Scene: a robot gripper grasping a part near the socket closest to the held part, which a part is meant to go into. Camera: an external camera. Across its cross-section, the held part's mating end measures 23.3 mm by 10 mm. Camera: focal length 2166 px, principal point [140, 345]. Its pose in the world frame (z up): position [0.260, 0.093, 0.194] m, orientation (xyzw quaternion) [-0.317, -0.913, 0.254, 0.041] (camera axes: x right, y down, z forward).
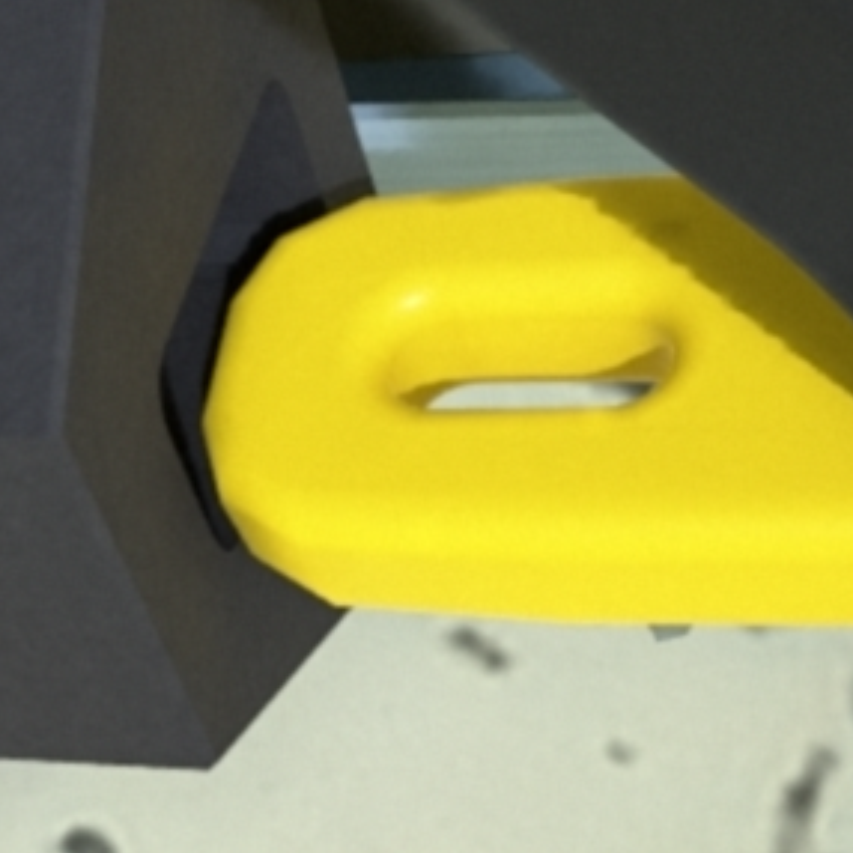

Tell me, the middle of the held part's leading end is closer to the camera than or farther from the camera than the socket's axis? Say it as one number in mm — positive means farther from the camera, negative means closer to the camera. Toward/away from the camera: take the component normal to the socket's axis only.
-4.6
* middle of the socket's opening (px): [253, 307]
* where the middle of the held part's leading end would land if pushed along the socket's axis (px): [226, 398]
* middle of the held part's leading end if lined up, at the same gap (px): [260, 306]

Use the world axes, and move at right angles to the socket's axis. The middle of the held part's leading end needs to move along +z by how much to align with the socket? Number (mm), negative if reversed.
-1.3

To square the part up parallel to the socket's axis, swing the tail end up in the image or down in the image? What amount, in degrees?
0 deg
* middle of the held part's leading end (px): [233, 398]

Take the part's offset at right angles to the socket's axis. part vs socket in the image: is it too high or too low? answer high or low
low

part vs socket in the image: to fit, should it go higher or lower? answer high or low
high

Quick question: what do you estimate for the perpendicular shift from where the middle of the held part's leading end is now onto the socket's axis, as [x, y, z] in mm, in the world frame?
[-5.3, -4.3, -1.3]

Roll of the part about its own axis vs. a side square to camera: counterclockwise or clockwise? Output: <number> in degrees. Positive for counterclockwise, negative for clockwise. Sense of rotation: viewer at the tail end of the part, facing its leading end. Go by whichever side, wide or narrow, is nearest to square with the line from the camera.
-34
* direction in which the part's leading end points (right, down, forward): [-0.91, 0.02, 0.41]
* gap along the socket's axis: 0.4 mm

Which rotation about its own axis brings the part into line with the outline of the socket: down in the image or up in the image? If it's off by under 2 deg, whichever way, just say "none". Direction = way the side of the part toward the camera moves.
up
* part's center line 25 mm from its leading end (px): [680, 392]

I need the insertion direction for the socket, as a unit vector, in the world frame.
[0.64, -0.71, -0.29]

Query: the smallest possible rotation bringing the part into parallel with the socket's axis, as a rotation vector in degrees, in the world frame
[0, 0, 0]
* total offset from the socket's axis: 7.0 mm
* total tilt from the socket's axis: 0 deg
